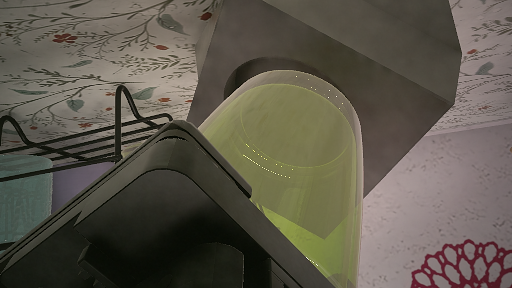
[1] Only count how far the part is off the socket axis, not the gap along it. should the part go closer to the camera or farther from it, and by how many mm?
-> farther from the camera, 9.5 mm

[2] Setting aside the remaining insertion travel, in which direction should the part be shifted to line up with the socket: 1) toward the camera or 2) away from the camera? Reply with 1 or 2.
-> 2

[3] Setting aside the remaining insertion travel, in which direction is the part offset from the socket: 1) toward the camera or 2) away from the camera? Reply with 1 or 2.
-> 1

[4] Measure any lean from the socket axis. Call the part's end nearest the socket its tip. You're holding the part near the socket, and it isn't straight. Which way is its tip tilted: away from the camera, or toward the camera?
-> away

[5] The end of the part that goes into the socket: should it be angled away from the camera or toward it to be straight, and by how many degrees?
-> Toward the camera, 3°

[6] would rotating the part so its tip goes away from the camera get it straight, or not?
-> no

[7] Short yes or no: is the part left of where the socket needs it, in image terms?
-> No

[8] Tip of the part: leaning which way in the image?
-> Left

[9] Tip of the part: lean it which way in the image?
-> Right

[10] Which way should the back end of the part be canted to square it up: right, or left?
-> It should be canted left.
